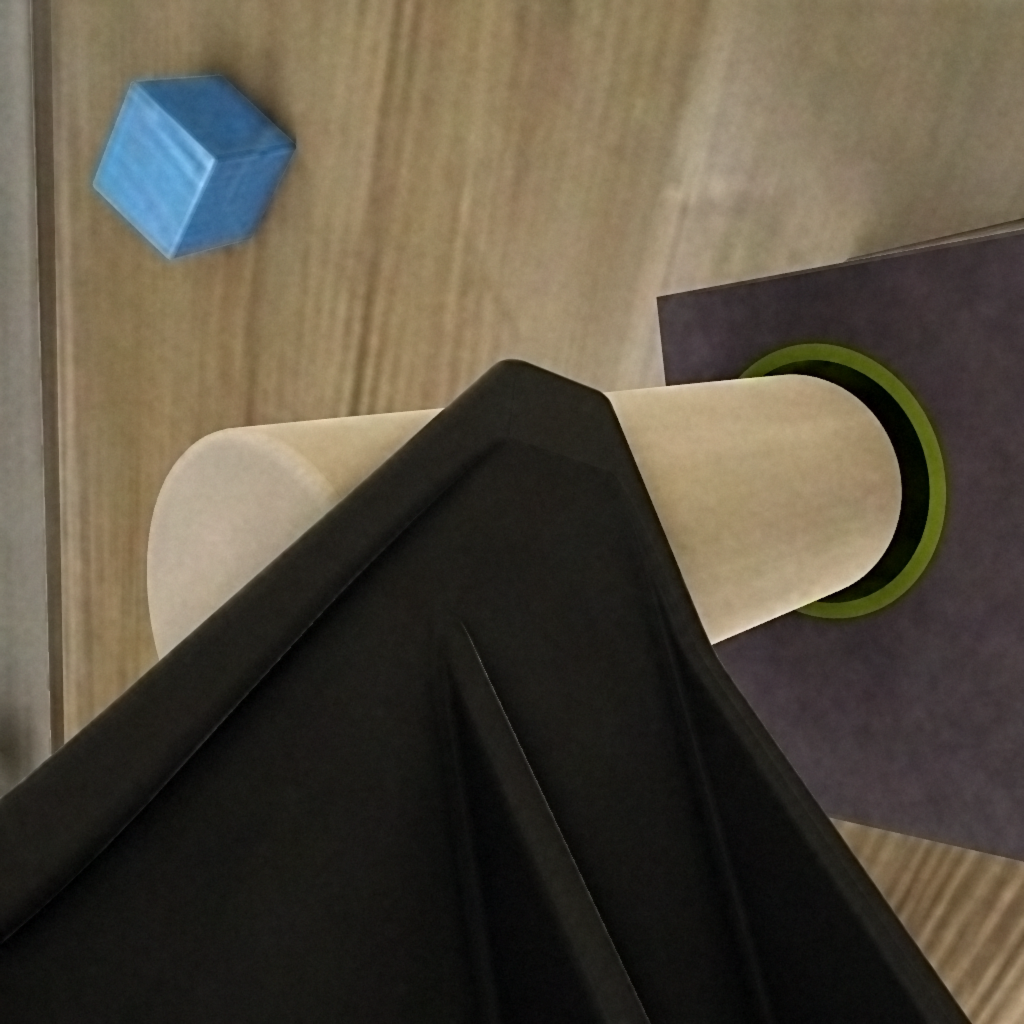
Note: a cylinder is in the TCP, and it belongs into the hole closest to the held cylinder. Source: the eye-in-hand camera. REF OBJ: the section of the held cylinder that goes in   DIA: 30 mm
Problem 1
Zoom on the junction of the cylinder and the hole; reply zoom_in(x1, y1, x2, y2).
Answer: zoom_in(534, 230, 1024, 720)
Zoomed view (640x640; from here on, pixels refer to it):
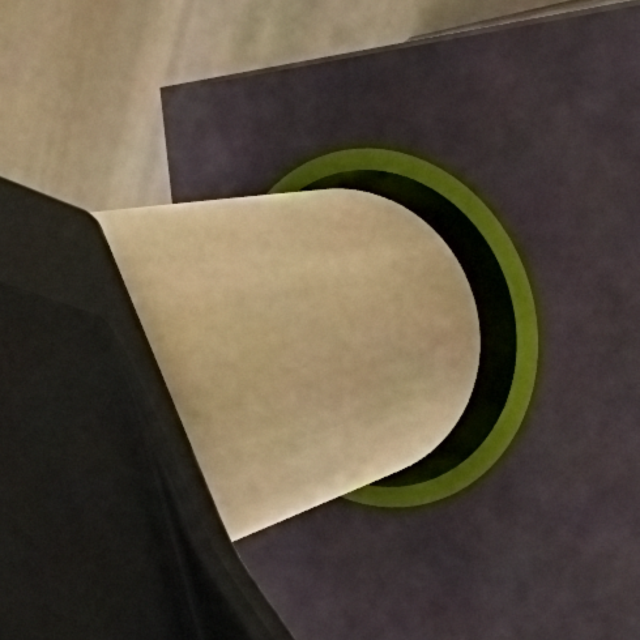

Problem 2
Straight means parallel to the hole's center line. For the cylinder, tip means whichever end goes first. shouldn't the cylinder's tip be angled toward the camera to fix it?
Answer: yes

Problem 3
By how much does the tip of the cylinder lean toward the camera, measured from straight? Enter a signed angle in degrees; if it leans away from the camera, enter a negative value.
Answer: -6.2°

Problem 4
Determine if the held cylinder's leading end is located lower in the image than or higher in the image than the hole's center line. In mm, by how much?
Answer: 0.3 mm higher

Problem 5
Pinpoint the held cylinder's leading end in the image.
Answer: (343, 334)

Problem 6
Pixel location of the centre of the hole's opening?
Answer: (367, 330)

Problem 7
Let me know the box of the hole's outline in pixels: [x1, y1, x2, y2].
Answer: [240, 171, 515, 487]

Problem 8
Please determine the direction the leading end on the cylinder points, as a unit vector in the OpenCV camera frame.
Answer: [0.66, -0.14, 0.74]

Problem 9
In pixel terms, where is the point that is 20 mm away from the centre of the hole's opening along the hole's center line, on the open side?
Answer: (251, 360)

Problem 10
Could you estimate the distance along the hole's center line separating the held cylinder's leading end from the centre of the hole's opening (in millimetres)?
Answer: 4.1

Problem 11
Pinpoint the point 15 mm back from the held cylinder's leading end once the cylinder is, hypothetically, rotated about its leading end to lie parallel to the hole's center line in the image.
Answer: (255, 357)

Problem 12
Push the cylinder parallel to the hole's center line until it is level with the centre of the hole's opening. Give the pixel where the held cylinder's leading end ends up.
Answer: (365, 328)

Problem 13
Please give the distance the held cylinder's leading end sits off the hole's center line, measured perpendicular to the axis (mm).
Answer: 0.3
